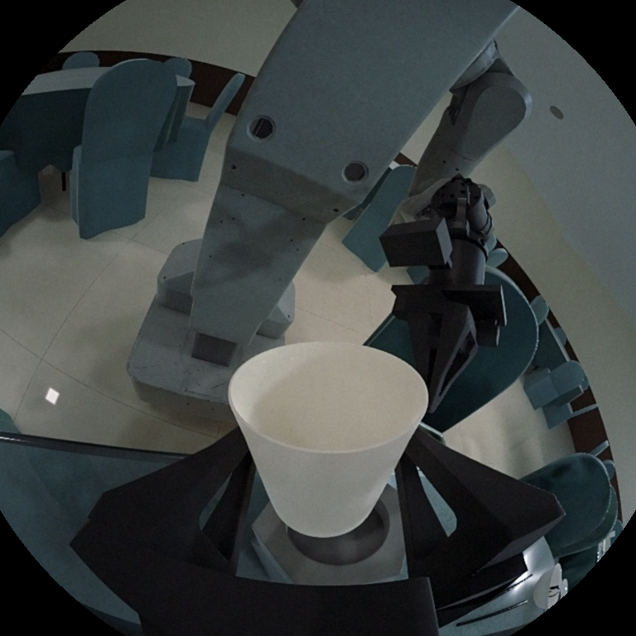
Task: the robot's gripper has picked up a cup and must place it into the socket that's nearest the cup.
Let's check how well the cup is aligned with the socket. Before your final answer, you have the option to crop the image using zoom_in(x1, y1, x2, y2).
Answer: zoom_in(160, 286, 510, 636)
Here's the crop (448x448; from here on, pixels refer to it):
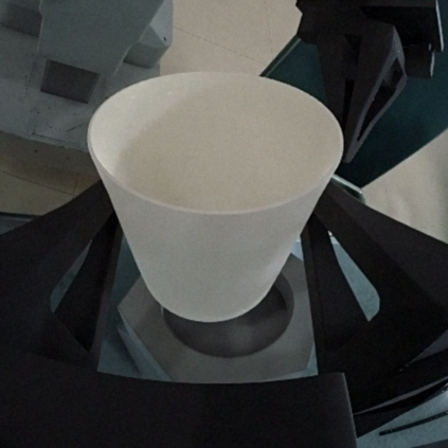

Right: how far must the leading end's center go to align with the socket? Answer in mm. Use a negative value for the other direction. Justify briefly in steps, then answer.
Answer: Leading end at [208, 269], socket at [228, 299]
Gap along the axis ≈ 24.1 mm
Pushed straight in, it lands at [207, 296]
Its miss has a component of 21.1 px left
Scale that way ≈ 2.27 px/mm
Offset = 21.1 / 2.27 = 9.3 mm
Answer: 9.3

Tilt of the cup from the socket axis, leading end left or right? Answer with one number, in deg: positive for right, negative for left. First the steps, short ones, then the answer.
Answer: Leading end at [208, 269]
50 mm back along its center line: [213, 181]
If it were straight, that would be at [212, 181]
The difference has a component of 0.8 px right
At about 3.36 px/mm, that's 0.8 / 3.36 = 0.2 mm
Its back end leans asin(0.2 / 50) = 0° that way
Answer: 0
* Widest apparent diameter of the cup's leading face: 125 px
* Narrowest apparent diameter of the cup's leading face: 97 px
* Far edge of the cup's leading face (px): [214, 225]
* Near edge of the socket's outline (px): [222, 357]
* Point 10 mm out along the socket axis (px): [229, 289]
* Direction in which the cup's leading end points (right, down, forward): [-0.02, 0.95, 0.30]
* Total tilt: 0 degrees
